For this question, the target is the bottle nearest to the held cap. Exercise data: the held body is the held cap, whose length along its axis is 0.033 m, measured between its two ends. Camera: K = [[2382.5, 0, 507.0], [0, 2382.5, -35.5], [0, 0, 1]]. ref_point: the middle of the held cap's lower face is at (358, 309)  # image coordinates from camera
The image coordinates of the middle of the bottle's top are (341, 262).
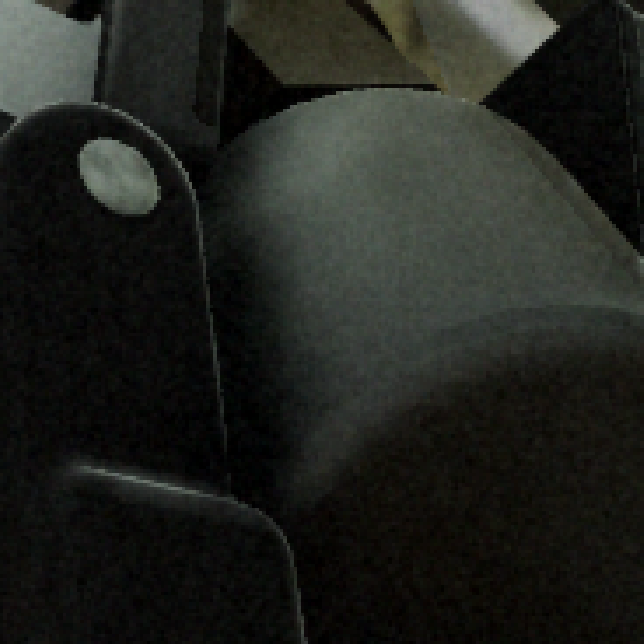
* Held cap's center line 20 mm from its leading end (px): (454, 470)
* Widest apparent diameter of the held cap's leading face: 495 px
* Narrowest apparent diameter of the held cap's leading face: 422 px
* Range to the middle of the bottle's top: 15.1 cm
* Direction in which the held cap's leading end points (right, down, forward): [-0.32, -0.31, 0.89]
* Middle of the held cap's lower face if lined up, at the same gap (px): (351, 274)
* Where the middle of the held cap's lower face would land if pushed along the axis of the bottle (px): (348, 297)
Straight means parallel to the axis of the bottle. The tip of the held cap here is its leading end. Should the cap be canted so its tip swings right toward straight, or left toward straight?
Left
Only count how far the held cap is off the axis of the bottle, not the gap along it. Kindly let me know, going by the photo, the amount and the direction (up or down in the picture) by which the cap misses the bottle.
Down, 2 mm
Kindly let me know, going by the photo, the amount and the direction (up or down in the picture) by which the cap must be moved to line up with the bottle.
Up, 2 mm
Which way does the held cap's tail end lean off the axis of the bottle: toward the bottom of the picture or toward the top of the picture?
Down
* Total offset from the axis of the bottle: 2 mm
